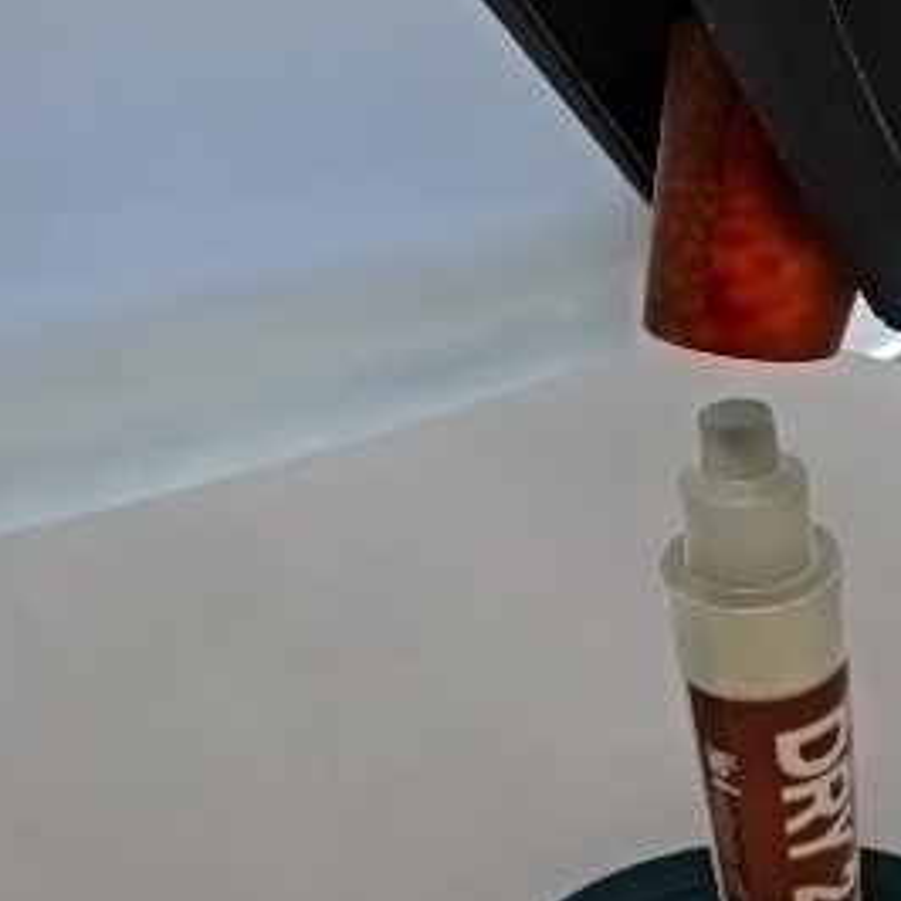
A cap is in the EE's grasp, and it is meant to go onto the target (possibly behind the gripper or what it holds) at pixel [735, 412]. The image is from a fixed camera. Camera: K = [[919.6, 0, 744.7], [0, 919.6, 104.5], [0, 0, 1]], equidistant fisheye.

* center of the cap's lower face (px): (741,339)
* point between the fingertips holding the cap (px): (839,243)
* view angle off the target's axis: 65°
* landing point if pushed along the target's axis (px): (749,472)
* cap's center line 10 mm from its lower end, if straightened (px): (732,205)
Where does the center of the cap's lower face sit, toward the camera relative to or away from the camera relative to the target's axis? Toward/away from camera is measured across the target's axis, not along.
toward
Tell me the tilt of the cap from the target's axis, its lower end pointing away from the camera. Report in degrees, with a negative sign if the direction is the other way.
-10
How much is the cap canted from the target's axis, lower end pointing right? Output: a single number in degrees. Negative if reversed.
-11
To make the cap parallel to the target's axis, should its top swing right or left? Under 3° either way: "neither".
left
